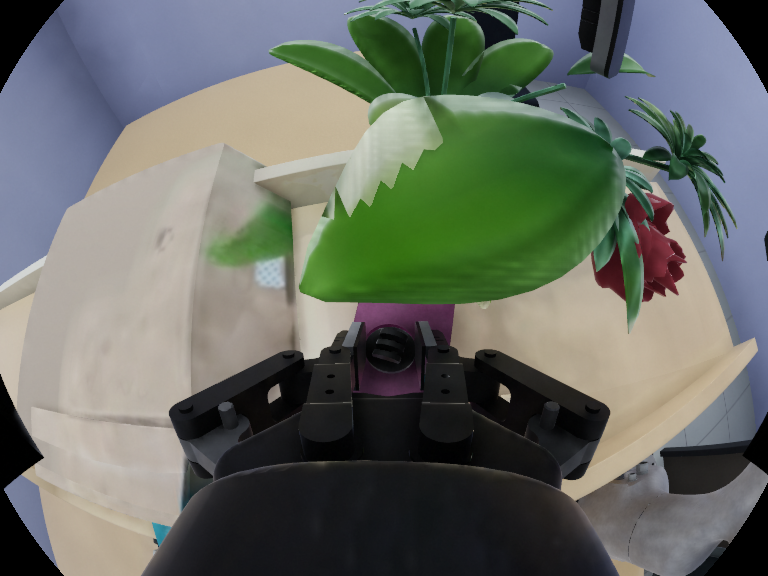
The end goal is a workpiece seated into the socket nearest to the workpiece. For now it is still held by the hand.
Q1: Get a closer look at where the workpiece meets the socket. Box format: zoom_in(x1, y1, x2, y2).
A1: zoom_in(350, 300, 450, 400)
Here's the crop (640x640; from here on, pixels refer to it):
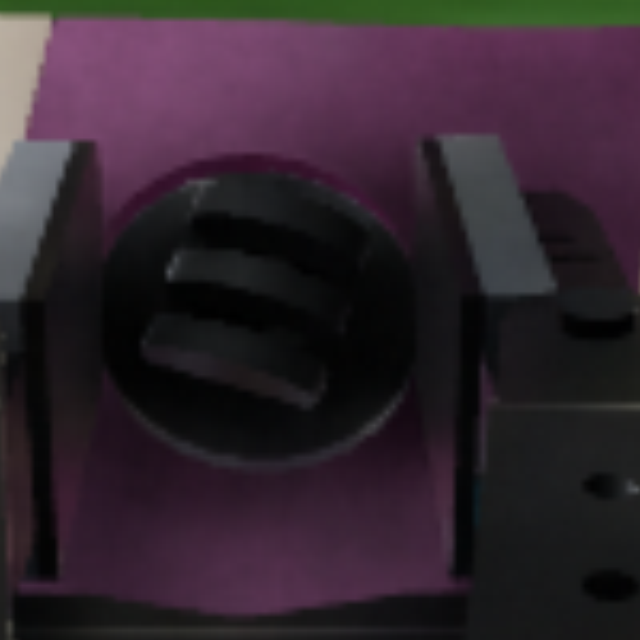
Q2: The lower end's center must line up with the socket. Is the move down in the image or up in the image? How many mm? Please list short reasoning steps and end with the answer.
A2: Lower end at (259, 332), socket at (252, 295)
Gap along the axis ≈ 1.0 mm
Pushed straight in, it lands at (259, 335)
Its miss has a component of 39.3 px down in the image
Scale that way ≈ 10.66 px/mm
Offset = 39.3 / 10.66 = 3.7 mm
So: up, 3.7 mm
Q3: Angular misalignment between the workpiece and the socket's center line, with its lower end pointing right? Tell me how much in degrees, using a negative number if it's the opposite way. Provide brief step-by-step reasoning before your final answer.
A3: Lower end at (259, 332)
20 mm back along its center line: (256, 277)
If it were straight, that would be at (258, 280)
The difference has a component of 1.9 px left
At about 12.48 px/mm, that's 1.9 / 12.48 = 0.2 mm
Its top leans asin(0.2 / 20) = 1° that way, so its lower end points right
So: 1
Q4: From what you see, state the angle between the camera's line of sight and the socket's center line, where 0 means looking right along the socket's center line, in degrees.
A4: 13°
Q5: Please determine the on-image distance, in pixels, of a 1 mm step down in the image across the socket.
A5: 10.6
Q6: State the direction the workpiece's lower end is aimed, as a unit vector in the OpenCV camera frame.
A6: [0.03, 0.43, 0.90]
